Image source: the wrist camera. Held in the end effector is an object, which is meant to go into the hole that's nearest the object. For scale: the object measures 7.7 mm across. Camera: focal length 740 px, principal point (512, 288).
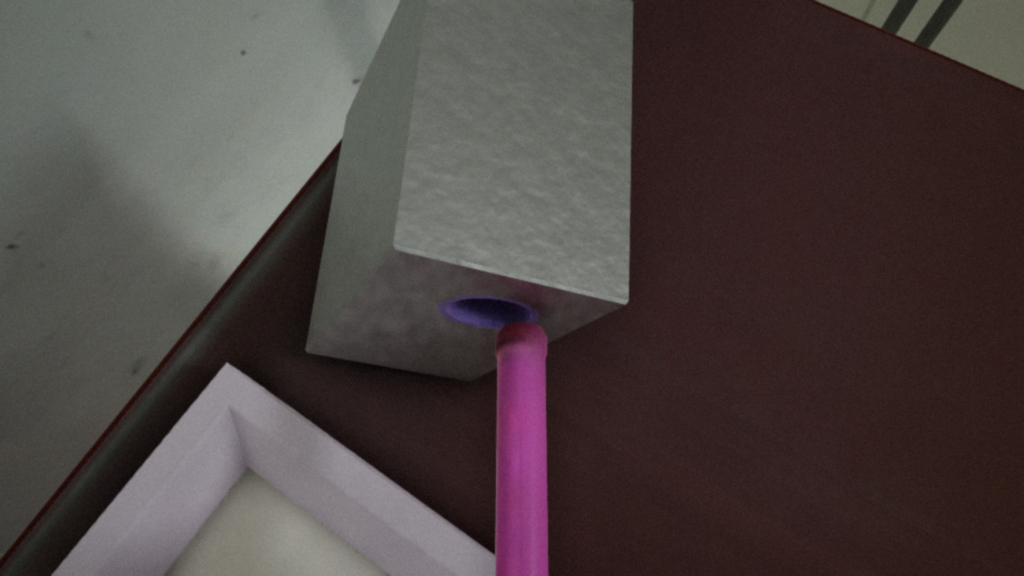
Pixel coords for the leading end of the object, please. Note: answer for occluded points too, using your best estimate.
(521, 328)
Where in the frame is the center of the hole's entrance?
(488, 313)
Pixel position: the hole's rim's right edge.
(531, 316)
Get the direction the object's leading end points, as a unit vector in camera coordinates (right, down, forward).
[0.00, -0.93, 0.36]
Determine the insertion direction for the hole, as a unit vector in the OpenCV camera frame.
[0.07, -0.93, 0.35]
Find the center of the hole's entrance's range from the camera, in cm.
11.6 cm
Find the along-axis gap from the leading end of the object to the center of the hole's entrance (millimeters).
3.0 mm
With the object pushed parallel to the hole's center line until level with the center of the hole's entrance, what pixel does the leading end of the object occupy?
(522, 309)
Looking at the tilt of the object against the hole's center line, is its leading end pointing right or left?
Left
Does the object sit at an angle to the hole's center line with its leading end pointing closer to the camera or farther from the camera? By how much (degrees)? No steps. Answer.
Farther, 0.4°
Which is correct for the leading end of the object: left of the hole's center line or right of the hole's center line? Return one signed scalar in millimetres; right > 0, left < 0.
+5.2
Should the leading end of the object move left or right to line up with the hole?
Left
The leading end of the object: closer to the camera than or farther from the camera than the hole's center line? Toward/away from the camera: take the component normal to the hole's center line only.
Closer
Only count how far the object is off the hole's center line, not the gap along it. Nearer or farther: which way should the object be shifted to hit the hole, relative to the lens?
Farther
